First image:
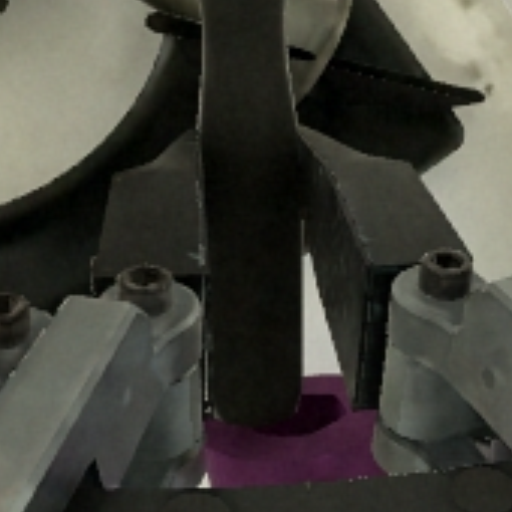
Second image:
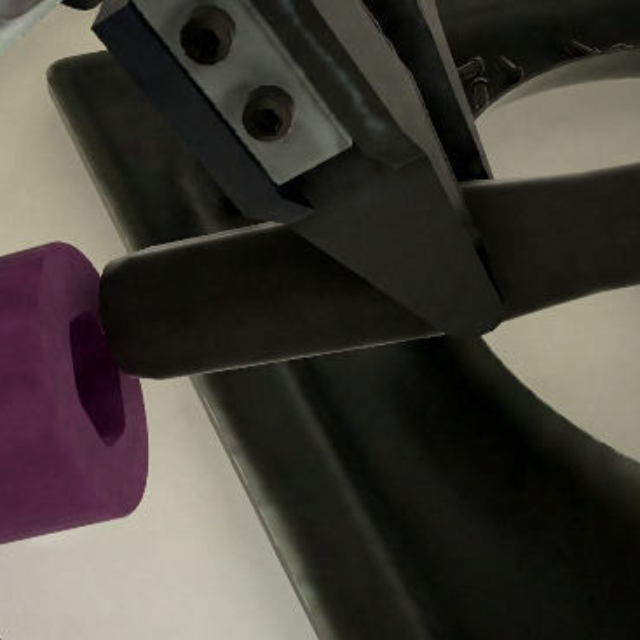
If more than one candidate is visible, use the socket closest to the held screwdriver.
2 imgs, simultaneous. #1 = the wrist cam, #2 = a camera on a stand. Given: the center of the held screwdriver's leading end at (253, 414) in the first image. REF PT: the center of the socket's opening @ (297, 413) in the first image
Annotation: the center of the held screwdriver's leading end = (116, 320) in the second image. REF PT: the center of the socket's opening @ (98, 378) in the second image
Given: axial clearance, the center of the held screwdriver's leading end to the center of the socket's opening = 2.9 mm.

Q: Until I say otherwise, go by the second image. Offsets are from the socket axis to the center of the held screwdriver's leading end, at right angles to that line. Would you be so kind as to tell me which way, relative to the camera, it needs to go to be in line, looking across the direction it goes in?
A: Toward the camera
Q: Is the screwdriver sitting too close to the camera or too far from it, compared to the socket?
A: Too far
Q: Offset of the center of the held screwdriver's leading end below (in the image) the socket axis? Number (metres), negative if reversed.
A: -0.0070
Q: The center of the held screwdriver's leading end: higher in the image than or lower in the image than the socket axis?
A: higher
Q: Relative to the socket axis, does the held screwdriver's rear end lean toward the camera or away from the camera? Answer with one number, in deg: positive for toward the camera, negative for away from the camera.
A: 7
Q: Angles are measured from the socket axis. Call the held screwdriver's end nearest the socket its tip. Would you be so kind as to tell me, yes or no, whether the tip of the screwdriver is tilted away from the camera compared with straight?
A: Yes
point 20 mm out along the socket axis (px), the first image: (281, 317)
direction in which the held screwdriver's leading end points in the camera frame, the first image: [0.03, 1.00, 0.06]
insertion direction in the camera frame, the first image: [0.17, 0.98, 0.04]
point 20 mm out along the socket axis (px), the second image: (239, 343)
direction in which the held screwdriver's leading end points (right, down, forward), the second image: [-0.93, 0.14, 0.33]
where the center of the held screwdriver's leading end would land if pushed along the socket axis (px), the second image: (96, 325)
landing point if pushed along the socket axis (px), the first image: (256, 427)
